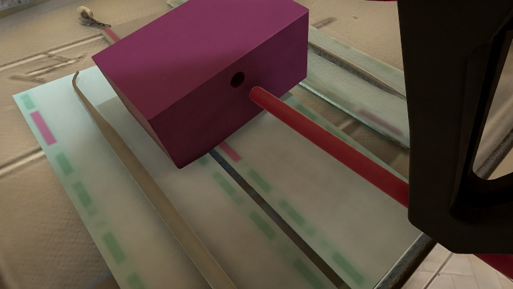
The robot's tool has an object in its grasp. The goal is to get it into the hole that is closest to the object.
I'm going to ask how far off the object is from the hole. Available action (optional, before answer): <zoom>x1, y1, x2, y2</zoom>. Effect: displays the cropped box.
<zoom>200, 50, 300, 150</zoom>
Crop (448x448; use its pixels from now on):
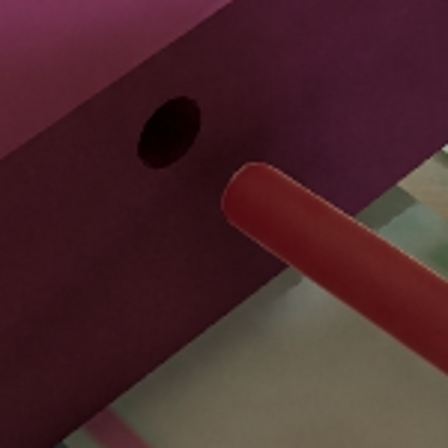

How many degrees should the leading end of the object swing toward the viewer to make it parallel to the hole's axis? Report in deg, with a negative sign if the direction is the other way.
-7

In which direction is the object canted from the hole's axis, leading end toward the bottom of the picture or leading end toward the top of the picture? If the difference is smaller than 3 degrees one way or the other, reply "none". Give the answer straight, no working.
Down

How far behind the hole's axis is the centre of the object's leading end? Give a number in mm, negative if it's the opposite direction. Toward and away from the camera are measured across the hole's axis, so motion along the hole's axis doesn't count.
3.1

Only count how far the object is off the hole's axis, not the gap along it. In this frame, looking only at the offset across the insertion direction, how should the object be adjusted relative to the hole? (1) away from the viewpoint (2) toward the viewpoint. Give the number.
2
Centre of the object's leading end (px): (241, 188)
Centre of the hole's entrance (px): (170, 133)
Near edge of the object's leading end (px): (228, 177)
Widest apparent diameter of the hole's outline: 82 px
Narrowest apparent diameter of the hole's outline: 50 px
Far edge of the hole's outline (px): (189, 148)
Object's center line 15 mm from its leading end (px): (389, 288)
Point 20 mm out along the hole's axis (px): (343, 272)
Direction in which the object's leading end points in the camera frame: [-0.75, -0.56, 0.37]
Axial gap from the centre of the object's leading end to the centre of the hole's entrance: 6.4 mm
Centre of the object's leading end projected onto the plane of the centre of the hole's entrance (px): (189, 147)
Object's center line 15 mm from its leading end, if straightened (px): (373, 294)
